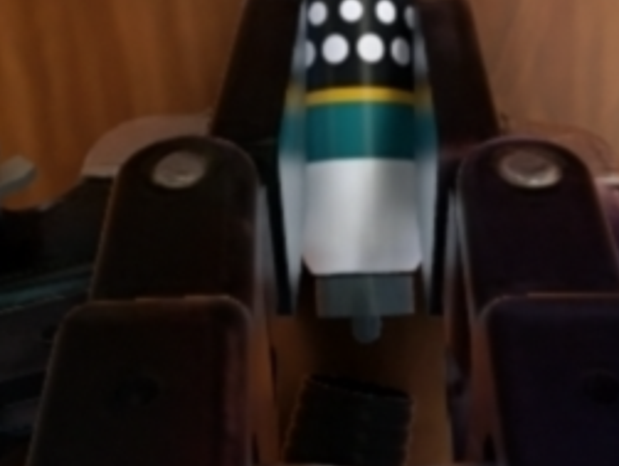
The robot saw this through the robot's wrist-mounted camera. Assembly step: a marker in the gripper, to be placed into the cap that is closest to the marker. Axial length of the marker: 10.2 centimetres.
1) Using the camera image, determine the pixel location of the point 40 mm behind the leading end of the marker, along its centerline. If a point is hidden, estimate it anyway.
[354, 34]

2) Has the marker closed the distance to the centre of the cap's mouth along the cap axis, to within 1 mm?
No

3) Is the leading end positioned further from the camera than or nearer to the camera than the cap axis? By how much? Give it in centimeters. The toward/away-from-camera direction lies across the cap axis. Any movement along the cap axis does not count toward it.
Hard to tell from this view: probably between 0.7 cm nearer and 0.5 cm further. I'd look again from closer, or from another side.

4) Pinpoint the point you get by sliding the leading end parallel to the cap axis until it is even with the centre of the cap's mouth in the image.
[357, 386]

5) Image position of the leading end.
[366, 342]

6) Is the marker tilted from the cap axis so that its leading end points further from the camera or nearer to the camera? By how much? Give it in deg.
Nearer, 1°

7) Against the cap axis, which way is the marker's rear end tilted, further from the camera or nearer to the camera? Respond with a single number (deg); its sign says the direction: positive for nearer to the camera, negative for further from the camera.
-1

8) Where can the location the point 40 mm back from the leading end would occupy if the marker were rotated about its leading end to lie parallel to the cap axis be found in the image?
[428, 40]

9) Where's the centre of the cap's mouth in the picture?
[359, 386]

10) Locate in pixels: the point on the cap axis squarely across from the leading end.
[368, 343]

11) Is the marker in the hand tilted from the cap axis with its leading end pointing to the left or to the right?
Right

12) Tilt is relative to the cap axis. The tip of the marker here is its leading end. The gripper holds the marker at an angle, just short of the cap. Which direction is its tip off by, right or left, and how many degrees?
Right, 14 degrees
